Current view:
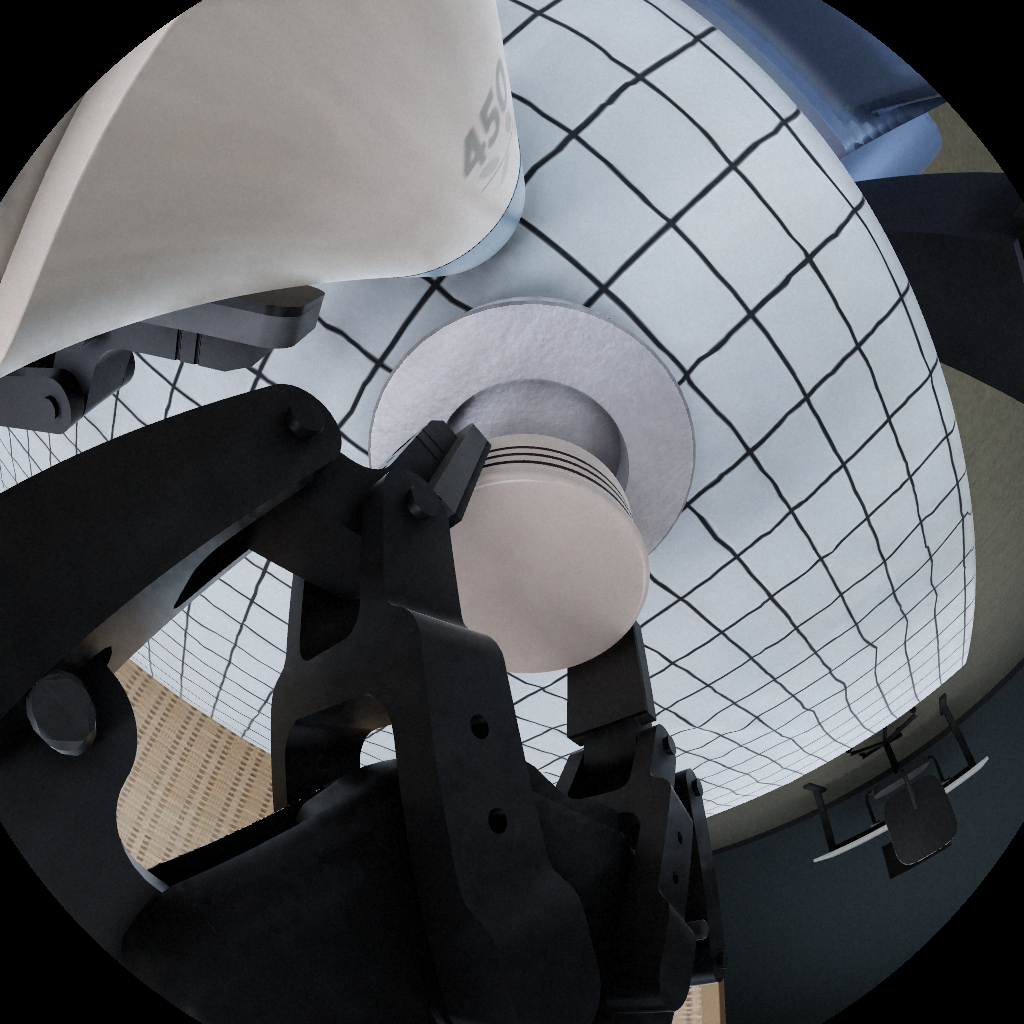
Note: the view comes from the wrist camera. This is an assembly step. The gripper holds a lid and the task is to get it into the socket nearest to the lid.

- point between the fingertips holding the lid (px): [536, 555]
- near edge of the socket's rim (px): [535, 378]
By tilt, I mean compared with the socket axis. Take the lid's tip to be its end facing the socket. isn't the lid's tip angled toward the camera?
no
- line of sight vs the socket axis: 27.2°
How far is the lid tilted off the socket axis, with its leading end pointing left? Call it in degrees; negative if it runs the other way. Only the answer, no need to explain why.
-0.4
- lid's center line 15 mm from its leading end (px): [523, 565]
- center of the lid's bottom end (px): [525, 535]
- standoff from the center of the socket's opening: 25 mm
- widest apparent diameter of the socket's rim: 196 px
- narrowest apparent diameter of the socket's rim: 174 px
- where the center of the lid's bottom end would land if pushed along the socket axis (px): [528, 493]
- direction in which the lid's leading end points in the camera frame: [0.07, -0.48, 0.88]
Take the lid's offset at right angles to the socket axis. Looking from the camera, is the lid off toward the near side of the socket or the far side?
Far side
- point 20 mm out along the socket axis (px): [529, 506]
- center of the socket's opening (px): [530, 475]
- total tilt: 3.6°
